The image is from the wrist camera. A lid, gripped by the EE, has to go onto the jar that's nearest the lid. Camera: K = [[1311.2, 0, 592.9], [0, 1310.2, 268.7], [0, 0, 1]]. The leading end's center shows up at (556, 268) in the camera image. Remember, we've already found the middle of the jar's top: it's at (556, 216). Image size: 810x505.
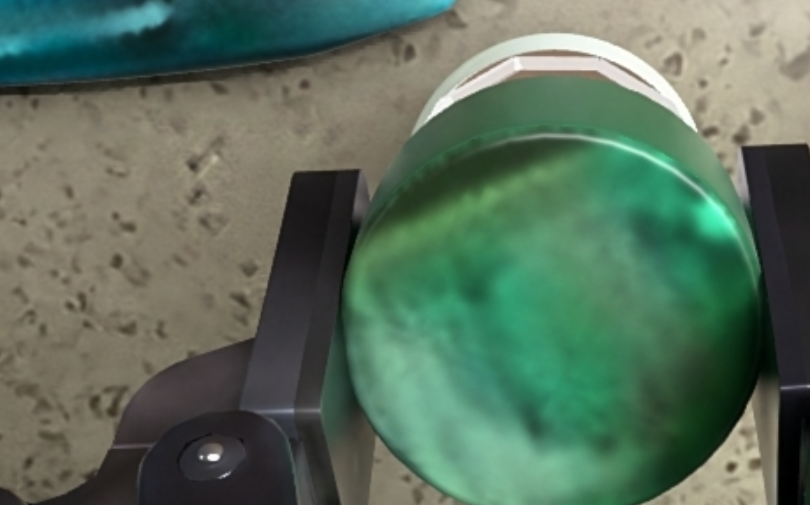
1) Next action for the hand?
Swing the lid's rear end 14 deg up in the image, pivoting on its leading end. Move the lid 4.7 mm up in the image. Then slide it straight on.

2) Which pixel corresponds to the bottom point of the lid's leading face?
(558, 441)

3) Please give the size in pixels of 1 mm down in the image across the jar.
9.0

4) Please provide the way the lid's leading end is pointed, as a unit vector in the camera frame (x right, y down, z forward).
[-0.01, -0.38, 0.93]

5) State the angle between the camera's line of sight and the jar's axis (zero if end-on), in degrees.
6 deg

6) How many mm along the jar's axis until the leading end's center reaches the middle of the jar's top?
Can't tell exactly from nearly end-on: about 2 to 18 mm. A look from the side would settle it.

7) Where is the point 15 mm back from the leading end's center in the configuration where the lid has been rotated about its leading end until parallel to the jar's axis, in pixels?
(555, 291)

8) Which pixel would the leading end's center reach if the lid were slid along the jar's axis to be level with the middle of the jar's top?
(557, 258)

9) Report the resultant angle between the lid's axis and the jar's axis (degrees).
14 deg
